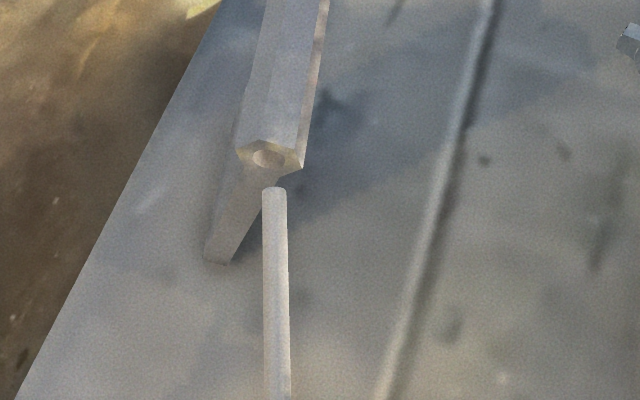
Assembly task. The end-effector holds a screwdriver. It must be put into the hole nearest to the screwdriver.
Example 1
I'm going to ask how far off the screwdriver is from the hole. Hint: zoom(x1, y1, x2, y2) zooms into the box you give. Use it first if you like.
zoom(140, 110, 390, 360)
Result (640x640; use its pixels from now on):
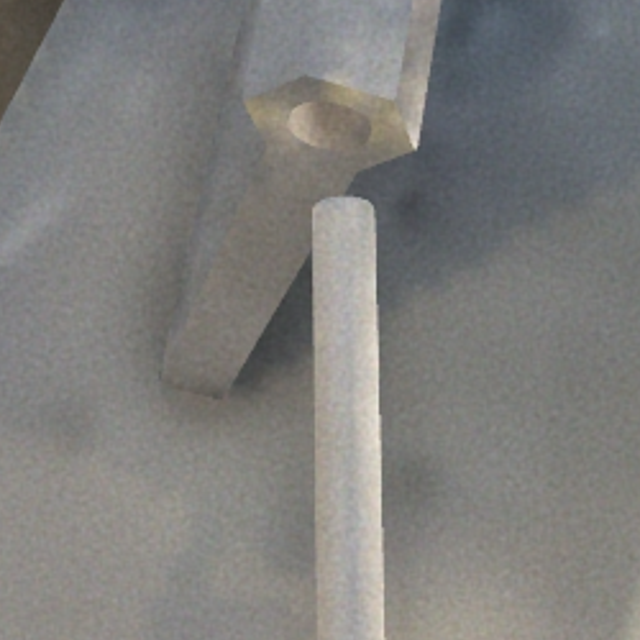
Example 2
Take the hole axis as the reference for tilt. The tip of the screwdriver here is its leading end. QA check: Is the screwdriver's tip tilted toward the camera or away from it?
The tip is tilted 8° toward the camera.
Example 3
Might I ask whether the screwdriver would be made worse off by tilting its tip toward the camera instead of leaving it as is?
Yes
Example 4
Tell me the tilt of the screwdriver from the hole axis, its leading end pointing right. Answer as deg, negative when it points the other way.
-11
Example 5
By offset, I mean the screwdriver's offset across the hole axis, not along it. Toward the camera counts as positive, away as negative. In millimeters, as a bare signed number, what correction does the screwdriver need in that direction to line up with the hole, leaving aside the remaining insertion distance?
-2.5
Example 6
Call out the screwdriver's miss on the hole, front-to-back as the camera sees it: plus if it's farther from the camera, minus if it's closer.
-2.5 mm
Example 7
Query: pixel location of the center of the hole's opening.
(329, 126)
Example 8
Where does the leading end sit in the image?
(343, 204)
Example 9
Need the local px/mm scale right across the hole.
13.6
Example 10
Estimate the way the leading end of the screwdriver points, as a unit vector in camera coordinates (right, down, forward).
[-0.04, -0.94, 0.34]
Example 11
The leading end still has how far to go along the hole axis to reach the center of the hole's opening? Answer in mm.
7.7 mm
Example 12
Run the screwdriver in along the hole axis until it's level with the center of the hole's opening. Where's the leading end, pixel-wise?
(360, 113)
